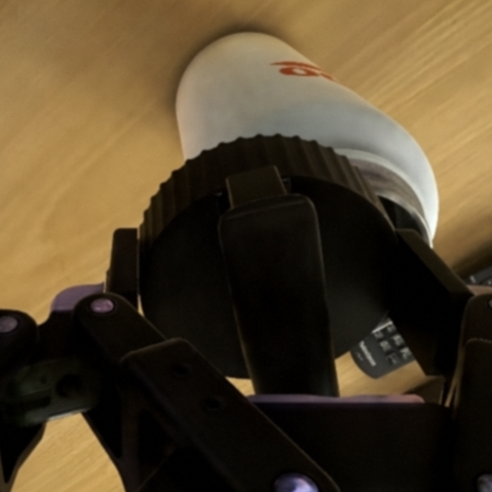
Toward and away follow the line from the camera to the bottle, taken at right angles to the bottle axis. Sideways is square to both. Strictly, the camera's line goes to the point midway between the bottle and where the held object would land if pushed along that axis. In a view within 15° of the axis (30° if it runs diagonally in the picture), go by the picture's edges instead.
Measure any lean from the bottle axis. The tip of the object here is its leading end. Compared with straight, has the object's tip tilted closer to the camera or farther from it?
Closer to the camera.
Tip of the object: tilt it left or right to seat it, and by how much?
Left by 5°
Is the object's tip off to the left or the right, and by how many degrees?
The right, 5°
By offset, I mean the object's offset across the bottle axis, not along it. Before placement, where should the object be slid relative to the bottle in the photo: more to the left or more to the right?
It should be slid more to the right.
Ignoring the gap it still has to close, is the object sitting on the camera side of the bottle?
Yes
